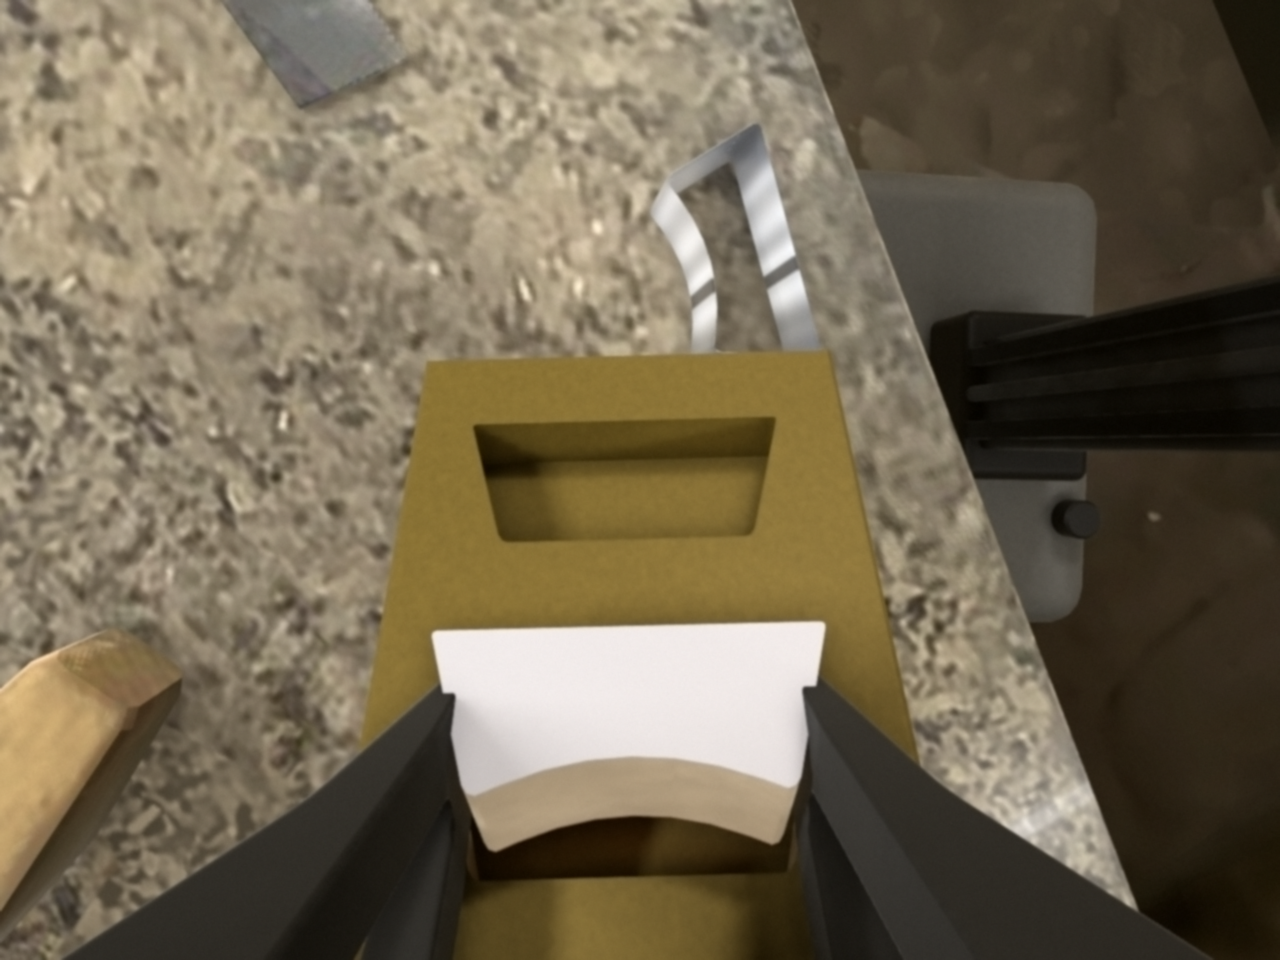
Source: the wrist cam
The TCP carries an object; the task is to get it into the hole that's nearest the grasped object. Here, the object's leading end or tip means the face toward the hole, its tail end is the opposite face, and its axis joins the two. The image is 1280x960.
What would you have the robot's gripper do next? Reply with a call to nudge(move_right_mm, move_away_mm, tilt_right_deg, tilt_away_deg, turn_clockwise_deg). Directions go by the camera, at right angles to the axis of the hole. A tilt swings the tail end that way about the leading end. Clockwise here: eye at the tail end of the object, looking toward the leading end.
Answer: nudge(-0.4, -0.8, 0, -2, 0)

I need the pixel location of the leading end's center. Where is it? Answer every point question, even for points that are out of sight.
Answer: (632, 767)

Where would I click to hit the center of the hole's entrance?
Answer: (630, 776)

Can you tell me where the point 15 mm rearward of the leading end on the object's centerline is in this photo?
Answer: (630, 715)

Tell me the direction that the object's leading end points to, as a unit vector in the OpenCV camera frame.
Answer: [0.01, 0.65, 0.76]

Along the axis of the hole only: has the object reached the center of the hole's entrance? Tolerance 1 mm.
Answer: yes

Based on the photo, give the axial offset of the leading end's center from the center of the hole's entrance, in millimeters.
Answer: 0.9 mm

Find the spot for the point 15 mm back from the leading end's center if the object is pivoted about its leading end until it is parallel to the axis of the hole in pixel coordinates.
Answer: (629, 719)

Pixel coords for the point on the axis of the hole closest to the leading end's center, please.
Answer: (630, 773)

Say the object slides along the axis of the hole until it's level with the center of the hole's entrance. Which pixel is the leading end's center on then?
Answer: (632, 770)
